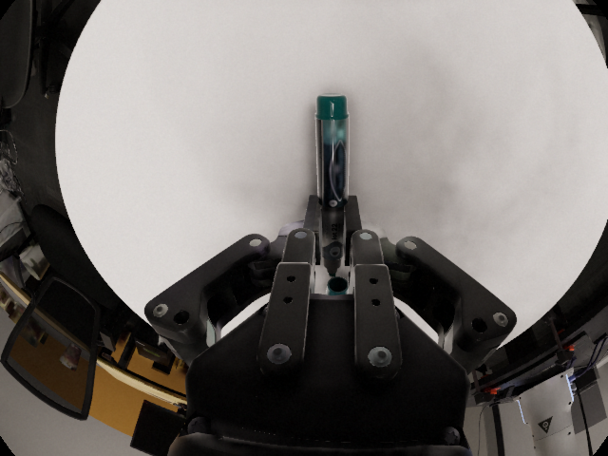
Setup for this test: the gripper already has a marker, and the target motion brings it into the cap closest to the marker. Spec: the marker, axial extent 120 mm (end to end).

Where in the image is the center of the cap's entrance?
(338, 284)

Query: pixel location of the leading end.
(333, 275)

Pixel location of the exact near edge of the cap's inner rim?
(337, 291)

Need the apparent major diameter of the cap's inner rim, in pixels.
18

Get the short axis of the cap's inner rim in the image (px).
14

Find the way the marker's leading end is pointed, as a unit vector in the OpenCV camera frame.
[0.06, 0.77, 0.63]

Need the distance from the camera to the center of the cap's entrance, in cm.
19.2 cm

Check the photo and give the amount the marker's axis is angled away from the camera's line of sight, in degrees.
40

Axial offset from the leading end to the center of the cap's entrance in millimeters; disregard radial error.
12.4 mm

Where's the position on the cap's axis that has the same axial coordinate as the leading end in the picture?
(338, 273)

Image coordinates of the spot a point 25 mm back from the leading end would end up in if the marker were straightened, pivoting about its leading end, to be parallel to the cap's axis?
(334, 249)

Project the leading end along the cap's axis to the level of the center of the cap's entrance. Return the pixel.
(332, 286)
